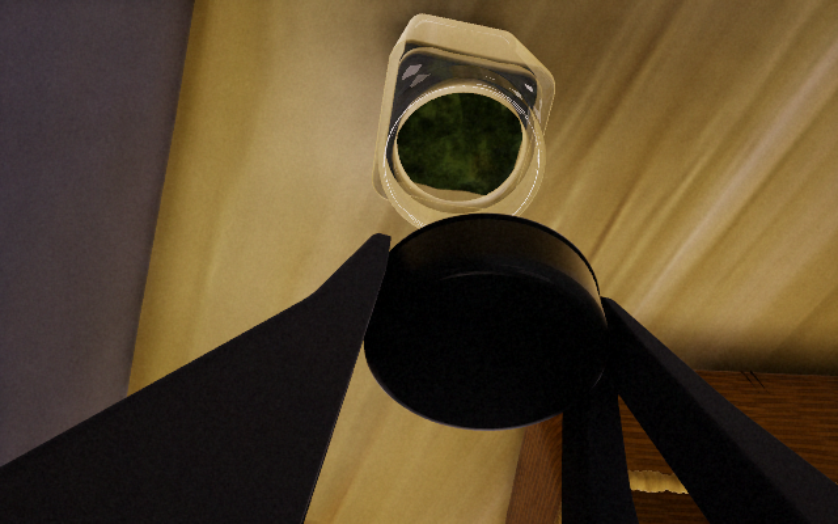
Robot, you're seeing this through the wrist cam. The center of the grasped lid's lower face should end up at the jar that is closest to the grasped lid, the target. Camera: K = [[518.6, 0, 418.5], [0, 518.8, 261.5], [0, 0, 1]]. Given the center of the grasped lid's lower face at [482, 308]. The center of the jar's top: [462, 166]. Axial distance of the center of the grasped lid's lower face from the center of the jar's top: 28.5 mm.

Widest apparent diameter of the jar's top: 169 px
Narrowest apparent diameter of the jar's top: 160 px
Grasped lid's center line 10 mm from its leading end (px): [483, 345]
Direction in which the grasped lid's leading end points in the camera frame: [0.08, -0.60, 0.80]
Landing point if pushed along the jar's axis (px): [473, 240]
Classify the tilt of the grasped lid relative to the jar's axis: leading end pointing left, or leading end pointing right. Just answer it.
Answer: Right
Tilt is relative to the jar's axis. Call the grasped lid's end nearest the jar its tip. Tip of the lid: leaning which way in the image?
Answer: Right
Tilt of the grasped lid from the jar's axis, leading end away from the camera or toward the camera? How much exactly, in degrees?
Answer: Toward, 7 deg
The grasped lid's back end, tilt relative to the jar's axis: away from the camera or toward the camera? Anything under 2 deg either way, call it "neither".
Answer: Away
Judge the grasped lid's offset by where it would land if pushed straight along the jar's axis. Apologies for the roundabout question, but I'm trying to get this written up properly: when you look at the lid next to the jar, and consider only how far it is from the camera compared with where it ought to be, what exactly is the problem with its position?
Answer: It's too far from the camera
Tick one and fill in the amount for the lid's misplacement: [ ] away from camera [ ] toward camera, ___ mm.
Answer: Away from camera, 18.9 mm
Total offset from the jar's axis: 18.9 mm
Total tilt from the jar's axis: 8 deg
